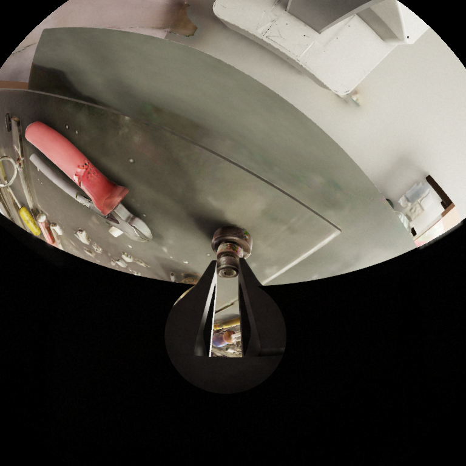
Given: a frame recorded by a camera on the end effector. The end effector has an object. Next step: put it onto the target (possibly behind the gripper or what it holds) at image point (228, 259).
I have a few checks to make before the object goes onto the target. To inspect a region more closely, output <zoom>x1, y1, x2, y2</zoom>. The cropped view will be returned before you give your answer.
<zoom>160, 220, 260, 320</zoom>
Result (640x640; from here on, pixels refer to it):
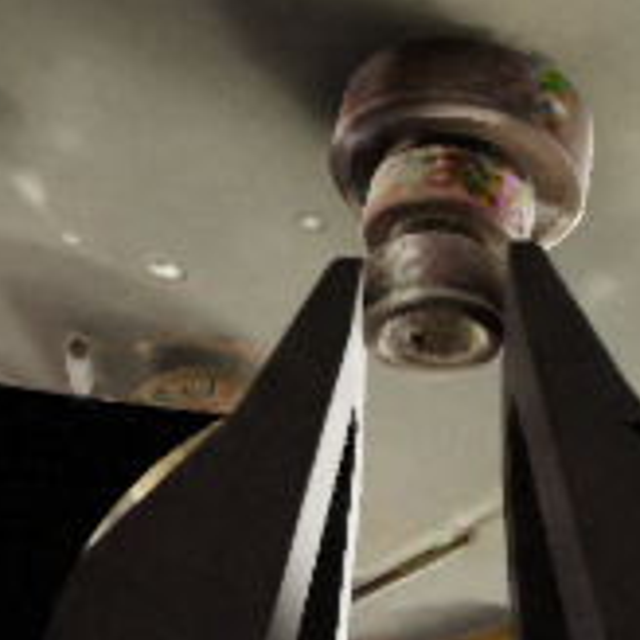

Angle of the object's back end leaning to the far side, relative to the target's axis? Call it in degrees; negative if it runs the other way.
-3

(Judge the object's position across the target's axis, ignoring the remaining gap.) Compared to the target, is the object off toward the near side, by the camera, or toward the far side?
Toward the near side, 1.9 mm.

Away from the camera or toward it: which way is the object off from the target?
toward

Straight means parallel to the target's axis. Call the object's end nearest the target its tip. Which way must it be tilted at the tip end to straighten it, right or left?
right

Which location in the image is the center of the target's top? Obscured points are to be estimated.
(441, 251)

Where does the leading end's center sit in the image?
(434, 272)

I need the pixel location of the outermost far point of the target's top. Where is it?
(432, 295)

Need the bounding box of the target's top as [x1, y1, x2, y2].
[358, 199, 525, 298]

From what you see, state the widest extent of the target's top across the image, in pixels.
170 px

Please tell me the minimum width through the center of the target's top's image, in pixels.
93 px

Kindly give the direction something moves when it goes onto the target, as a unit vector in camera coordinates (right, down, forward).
[0.16, -0.73, 0.66]

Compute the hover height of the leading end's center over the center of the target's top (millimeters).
4.2 mm

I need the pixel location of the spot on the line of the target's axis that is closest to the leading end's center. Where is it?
(434, 282)

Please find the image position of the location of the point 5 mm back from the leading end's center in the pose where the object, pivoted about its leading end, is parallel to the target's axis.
(426, 311)
